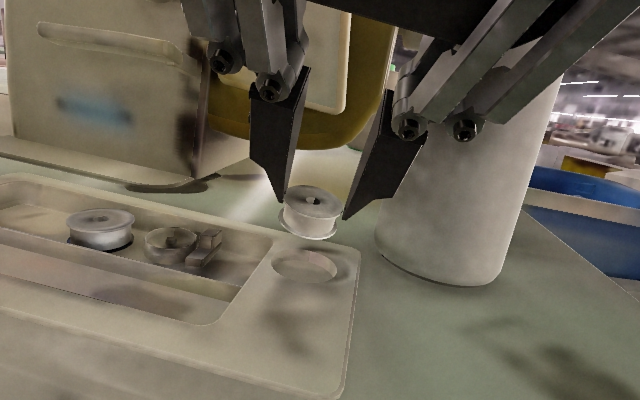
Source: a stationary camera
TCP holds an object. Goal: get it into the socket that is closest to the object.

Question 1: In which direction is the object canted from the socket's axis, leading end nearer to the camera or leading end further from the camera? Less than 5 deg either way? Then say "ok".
further

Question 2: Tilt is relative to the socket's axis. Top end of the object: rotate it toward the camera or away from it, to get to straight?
Away

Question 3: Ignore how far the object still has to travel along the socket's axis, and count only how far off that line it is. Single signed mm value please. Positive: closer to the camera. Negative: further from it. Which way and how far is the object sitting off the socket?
-11.8

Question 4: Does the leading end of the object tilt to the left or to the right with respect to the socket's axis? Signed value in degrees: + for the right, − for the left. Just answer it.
-5
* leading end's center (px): (307, 221)
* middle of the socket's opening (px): (303, 264)
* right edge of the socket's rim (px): (337, 270)
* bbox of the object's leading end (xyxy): [278, 205, 336, 240]
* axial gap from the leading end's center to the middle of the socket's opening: 14.4 mm
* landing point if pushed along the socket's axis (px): (302, 251)
